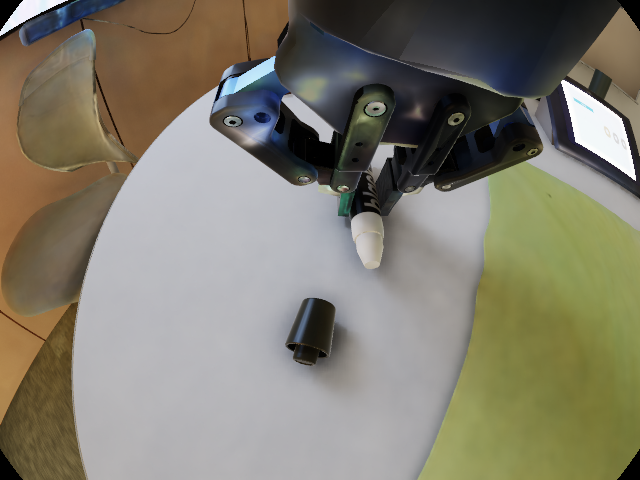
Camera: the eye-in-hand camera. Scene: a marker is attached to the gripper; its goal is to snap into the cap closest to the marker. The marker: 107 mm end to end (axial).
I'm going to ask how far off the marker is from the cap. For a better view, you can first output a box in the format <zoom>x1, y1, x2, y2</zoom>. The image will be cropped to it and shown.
<zoom>270, 190, 460, 380</zoom>
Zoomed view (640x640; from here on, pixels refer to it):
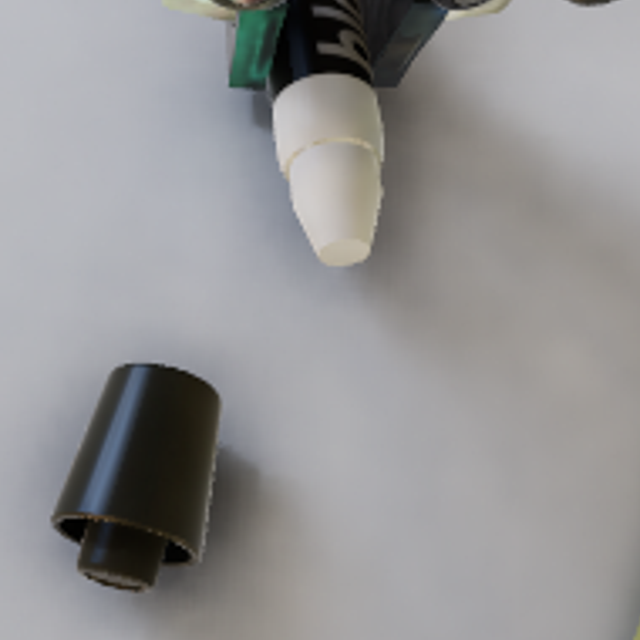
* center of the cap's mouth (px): (164, 390)
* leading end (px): (344, 253)
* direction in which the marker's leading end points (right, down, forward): [0.00, 0.81, -0.58]
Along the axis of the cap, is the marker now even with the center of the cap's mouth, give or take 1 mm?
no
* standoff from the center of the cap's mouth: 28.0 mm
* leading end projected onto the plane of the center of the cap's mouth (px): (319, 419)
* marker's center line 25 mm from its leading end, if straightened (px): (359, 133)
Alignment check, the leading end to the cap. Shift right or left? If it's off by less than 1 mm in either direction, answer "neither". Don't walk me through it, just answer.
left
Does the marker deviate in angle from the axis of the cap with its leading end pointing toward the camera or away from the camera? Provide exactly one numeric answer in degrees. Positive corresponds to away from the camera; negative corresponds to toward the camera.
+3
